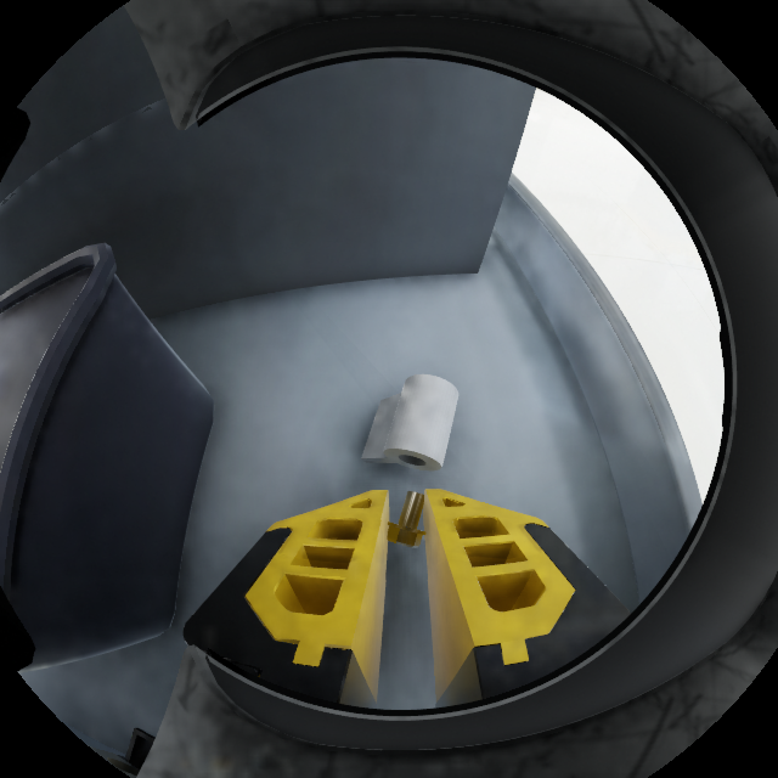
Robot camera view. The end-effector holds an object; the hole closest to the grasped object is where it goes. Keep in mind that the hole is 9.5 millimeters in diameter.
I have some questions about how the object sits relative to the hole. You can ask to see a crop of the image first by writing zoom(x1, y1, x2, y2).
zoom(350, 410, 510, 570)
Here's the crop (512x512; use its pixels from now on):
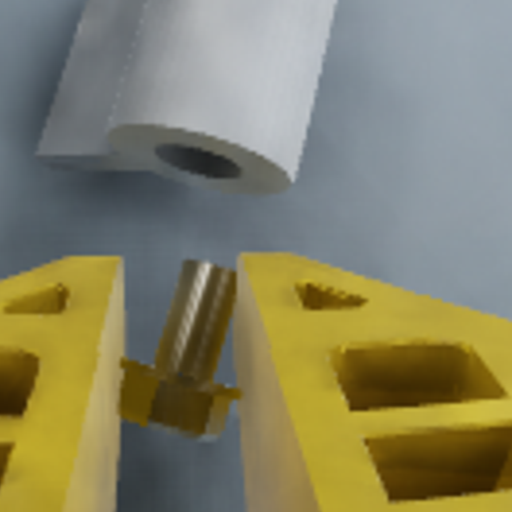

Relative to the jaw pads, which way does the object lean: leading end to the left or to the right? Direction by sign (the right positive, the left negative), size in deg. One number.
16

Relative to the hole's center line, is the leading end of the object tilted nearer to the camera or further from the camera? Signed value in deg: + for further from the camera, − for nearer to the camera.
-5

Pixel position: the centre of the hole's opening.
(198, 162)

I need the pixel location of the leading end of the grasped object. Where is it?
(213, 267)

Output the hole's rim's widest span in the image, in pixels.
92

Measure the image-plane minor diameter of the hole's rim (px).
25

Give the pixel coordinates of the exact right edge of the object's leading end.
(242, 275)

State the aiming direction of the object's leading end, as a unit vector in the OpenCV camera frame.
[0.28, -0.88, 0.37]

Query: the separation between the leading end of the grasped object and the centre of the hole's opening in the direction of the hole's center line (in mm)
10.6

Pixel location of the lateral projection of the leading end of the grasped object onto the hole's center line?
(170, 259)

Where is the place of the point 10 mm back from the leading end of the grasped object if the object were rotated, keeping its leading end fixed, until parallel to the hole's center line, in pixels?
(185, 364)

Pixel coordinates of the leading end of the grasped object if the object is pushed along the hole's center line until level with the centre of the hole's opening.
(240, 167)
